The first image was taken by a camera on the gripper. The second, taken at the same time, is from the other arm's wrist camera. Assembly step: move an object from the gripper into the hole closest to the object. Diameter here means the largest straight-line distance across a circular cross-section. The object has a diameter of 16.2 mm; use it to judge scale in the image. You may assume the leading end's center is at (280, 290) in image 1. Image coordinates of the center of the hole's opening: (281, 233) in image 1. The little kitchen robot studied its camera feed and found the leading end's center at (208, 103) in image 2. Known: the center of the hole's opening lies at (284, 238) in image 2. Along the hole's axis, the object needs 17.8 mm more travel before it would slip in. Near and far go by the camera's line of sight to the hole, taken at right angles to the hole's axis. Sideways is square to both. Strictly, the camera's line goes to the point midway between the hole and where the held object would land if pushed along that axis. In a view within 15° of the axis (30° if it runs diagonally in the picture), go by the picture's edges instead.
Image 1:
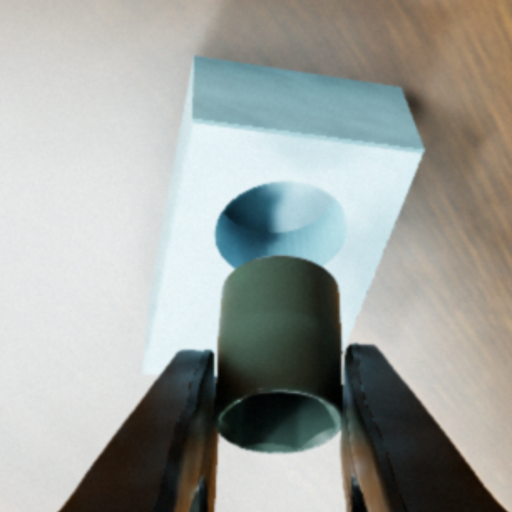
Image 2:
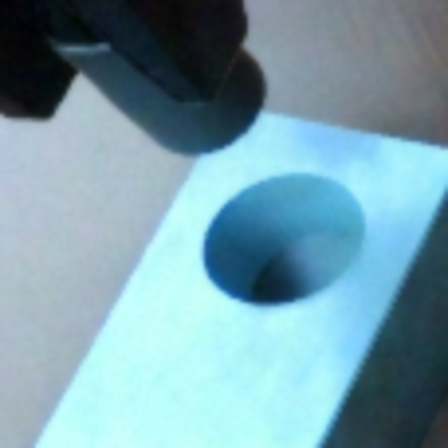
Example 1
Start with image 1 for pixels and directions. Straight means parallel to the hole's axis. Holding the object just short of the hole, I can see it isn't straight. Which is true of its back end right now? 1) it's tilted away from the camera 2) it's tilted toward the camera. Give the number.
1
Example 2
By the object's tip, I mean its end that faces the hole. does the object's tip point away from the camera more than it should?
no
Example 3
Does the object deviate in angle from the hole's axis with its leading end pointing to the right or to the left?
Right
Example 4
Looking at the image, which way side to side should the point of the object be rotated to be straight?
Left
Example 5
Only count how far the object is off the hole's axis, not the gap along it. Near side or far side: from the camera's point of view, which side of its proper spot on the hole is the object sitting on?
Near side
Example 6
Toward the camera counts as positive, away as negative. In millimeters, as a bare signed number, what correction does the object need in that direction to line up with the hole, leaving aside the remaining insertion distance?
-6
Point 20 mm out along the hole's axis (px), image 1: (292, 332)
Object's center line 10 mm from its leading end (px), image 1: (279, 355)
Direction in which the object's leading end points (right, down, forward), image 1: [-0.02, -0.64, 0.77]
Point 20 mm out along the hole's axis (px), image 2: (198, 130)
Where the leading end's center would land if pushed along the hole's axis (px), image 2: (282, 200)
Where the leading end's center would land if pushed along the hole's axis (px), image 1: (271, 204)
